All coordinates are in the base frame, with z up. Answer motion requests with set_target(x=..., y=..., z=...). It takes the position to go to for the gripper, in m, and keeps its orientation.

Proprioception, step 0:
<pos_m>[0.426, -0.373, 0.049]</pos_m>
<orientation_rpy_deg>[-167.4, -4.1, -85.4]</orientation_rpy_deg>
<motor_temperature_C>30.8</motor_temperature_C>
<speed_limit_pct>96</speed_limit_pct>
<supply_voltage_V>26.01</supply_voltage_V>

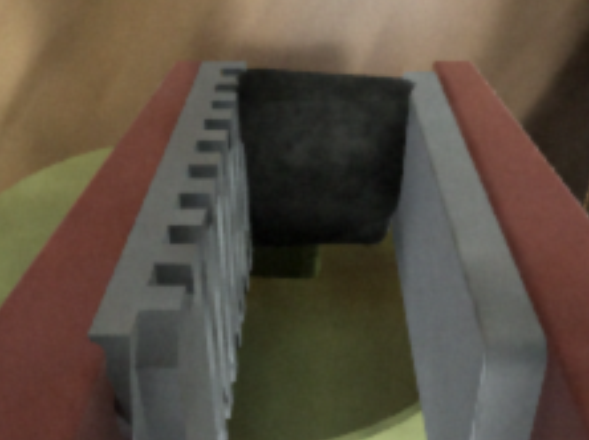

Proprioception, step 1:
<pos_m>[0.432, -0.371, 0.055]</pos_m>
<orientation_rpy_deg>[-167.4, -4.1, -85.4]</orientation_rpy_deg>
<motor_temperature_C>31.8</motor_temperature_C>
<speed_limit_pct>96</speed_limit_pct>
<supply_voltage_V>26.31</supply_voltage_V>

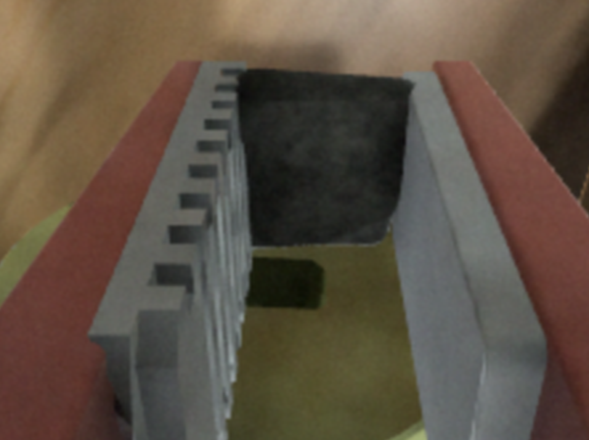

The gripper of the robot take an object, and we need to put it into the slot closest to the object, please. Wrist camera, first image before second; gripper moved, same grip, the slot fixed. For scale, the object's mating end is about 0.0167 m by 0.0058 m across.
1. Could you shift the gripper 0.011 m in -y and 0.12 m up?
set_target(x=0.432, y=-0.382, z=0.175)
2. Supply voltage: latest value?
26.31 V
